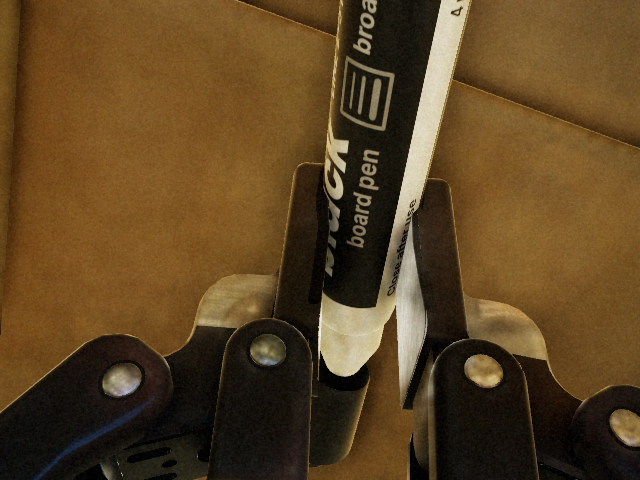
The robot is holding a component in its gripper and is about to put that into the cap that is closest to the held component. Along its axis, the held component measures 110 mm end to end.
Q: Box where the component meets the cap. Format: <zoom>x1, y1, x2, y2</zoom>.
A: <zoom>180, 150, 500, 470</zoom>
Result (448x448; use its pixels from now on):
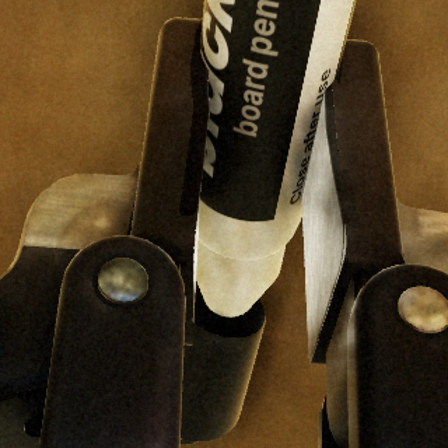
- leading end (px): (228, 296)
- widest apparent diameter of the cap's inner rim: 86 px
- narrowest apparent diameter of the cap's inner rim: 57 px
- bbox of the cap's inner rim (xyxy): [181, 277, 264, 339]
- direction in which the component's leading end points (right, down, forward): [-0.08, 0.72, 0.68]
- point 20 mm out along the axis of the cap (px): (255, 216)
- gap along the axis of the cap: 0.65 cm
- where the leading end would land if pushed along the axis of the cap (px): (218, 324)
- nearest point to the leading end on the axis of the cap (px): (232, 278)

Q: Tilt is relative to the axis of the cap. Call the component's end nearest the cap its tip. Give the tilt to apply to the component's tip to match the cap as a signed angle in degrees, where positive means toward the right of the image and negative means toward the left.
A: -6°

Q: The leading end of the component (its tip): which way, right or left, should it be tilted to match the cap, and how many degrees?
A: Left, 6°

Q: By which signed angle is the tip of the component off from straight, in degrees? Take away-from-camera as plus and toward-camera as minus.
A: +14°

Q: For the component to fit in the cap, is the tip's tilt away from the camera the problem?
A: Yes

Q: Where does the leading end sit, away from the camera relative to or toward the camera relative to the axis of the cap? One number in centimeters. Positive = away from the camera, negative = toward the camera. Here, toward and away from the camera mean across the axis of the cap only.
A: -0.46
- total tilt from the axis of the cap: 15°
